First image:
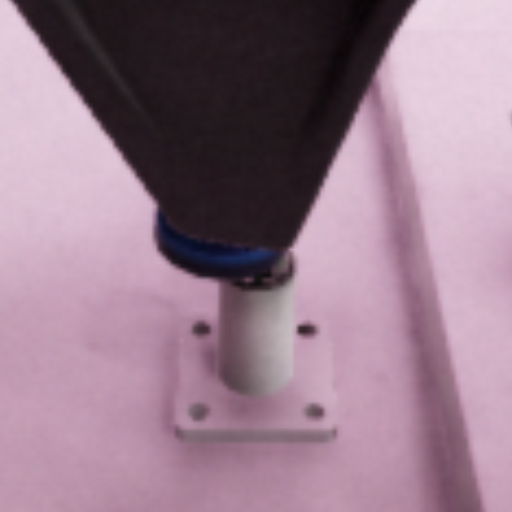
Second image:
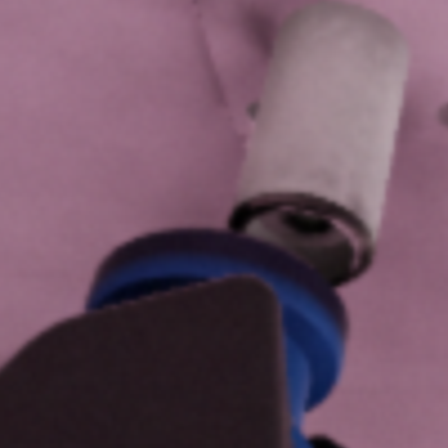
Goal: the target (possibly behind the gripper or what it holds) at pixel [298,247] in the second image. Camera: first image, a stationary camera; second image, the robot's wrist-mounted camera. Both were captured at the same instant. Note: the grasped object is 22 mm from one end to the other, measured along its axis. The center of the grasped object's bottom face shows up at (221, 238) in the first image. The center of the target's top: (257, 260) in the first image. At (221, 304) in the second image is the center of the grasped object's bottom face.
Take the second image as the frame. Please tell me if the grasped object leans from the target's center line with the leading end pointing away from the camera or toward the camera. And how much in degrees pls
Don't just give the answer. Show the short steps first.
If it were straight, the grasped object would be seen about 57° from end-on
It's seen about 55° from end-on
Its tail end leans 57 - 55 = 2° toward the camera, so its leading end points away from the camera
=> away, 2°
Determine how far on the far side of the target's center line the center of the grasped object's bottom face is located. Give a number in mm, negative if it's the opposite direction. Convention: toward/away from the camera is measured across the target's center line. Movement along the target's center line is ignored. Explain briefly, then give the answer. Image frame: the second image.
The second image: leading end at (221, 304), target at (298, 247)
The first image: leading end at (221, 238), target at (257, 260)
Let g be the gap along the axis, d the offset away from the second image's camera, and s the offset to the right in the second image
s ≈ -3.5 mm
In the second image it looks 4.0 mm out along the axis: 0.81 g + 0.58 d + 0.01 s = 4.0
In the first image it looks 2.1 mm out along the axis: 0.77 g - 0.61 d - 0.18 s = 2.1
Solving: g = 3.5 mm, d = 2.0 mm
=> 2.0
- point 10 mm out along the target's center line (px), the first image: (259, 184)
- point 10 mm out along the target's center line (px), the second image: (264, 402)
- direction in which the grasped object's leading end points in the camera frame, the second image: [0.14, -0.68, 0.72]
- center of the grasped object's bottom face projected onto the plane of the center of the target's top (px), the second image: (234, 253)
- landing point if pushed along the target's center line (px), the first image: (221, 264)
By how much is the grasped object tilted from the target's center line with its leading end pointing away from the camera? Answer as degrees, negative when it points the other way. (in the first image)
-1
